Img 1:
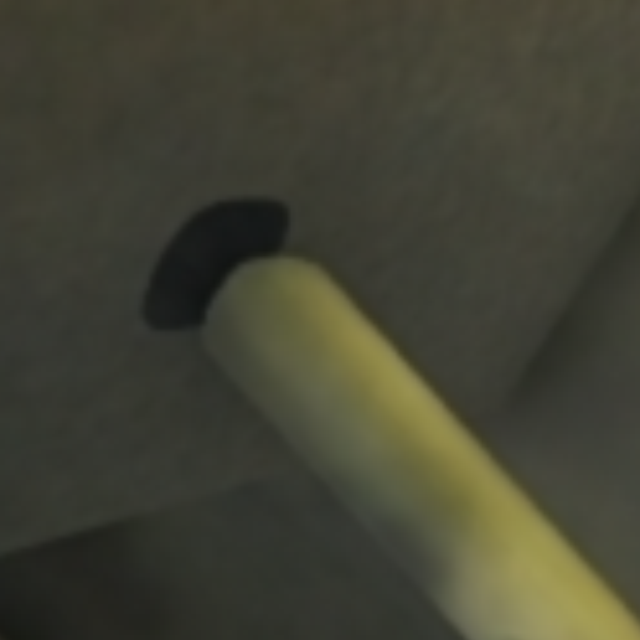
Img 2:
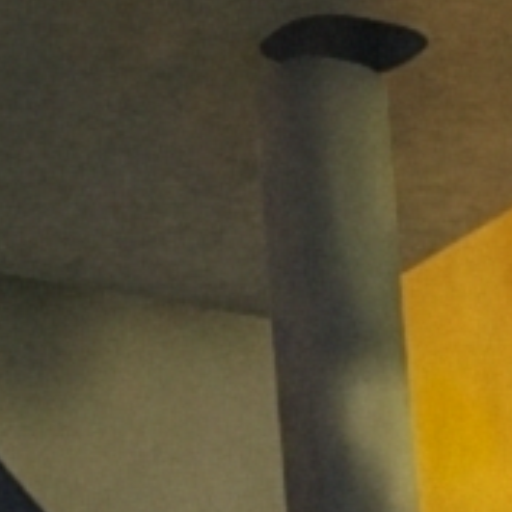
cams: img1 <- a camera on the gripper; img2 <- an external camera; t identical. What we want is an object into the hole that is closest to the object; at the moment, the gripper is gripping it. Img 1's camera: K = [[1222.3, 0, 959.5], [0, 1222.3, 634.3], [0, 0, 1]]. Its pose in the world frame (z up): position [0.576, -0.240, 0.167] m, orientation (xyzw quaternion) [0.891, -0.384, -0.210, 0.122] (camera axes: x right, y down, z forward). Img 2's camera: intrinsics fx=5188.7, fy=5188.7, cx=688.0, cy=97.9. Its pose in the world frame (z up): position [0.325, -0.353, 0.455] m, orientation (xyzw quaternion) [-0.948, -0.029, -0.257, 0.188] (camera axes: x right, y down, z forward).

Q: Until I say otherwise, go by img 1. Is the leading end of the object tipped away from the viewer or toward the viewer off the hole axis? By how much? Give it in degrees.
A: Away, 6°
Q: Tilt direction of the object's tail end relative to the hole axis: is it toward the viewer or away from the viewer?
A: Toward
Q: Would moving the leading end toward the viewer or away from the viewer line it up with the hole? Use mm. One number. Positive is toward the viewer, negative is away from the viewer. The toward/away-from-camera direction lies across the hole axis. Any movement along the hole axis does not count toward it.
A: 2.4
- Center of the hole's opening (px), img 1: (218, 265)
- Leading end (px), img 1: (255, 299)
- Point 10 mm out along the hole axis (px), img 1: (312, 349)
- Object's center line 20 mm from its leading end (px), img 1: (412, 472)
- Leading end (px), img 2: (319, 79)
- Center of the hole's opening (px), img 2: (343, 45)
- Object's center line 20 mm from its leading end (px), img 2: (334, 285)
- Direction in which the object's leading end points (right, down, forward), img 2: [-0.10, -0.87, 0.48]
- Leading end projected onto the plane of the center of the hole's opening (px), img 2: (318, 50)
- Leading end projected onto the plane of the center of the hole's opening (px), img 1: (230, 276)
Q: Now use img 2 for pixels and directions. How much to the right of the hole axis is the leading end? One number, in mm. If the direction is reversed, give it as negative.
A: -2.2
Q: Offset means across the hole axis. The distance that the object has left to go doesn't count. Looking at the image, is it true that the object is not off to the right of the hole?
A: Yes
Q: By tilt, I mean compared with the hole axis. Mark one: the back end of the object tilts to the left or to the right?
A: right
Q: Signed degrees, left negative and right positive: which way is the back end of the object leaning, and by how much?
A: +3°
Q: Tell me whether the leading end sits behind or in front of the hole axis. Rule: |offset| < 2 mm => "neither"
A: neither
